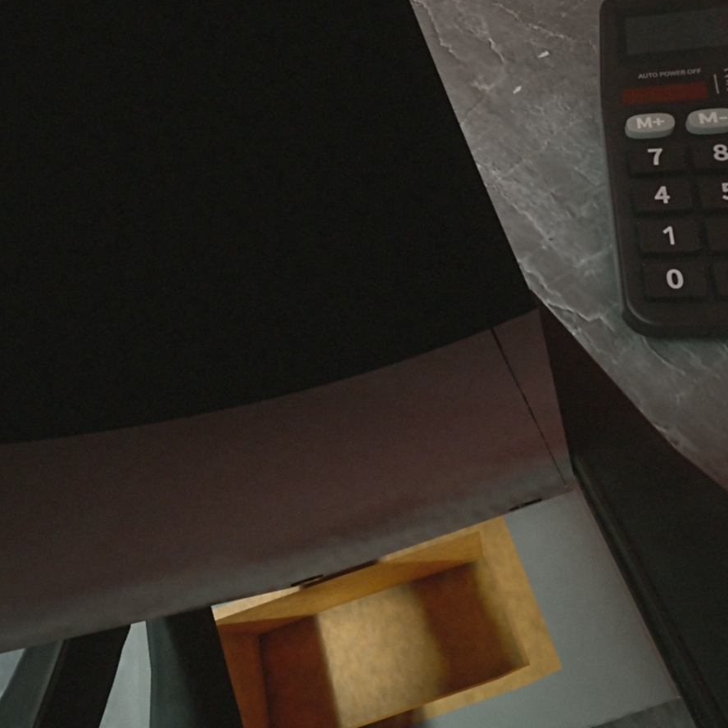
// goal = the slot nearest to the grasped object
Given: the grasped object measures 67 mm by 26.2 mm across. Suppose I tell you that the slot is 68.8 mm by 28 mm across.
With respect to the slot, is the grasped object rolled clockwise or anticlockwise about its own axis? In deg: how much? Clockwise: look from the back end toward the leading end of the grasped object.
Clockwise, 1 deg
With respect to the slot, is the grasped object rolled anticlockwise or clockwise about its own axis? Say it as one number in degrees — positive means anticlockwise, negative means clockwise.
-1
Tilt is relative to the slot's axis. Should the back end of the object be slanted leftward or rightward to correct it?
It should be slanted rightward.
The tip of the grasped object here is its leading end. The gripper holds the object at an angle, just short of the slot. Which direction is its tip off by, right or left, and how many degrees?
Right, 9 degrees
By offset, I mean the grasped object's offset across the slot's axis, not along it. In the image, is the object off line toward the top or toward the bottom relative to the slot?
Toward the top
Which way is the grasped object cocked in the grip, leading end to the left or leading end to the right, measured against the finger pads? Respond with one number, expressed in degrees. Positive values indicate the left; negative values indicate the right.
1
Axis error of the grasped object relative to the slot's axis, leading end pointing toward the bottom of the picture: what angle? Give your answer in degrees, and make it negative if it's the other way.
-11
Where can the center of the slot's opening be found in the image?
(353, 645)
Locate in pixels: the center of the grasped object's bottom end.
(408, 482)
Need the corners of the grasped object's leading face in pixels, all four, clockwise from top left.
(268, 476), (527, 376), (576, 489), (291, 588)
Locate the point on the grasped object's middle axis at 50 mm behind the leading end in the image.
(315, 461)
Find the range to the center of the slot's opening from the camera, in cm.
14.1 cm
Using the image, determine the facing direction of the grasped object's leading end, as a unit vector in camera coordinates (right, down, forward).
[0.32, 0.34, 0.89]
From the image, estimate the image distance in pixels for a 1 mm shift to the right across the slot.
4.5
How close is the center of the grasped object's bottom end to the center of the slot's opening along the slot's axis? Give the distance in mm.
Can't tell exactly when looking along the axis: roughly 0 to 15 mm. A look from the side would help.
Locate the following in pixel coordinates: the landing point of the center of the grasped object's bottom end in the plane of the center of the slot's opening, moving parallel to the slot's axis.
(414, 494)
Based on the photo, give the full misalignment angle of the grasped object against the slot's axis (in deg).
14 deg
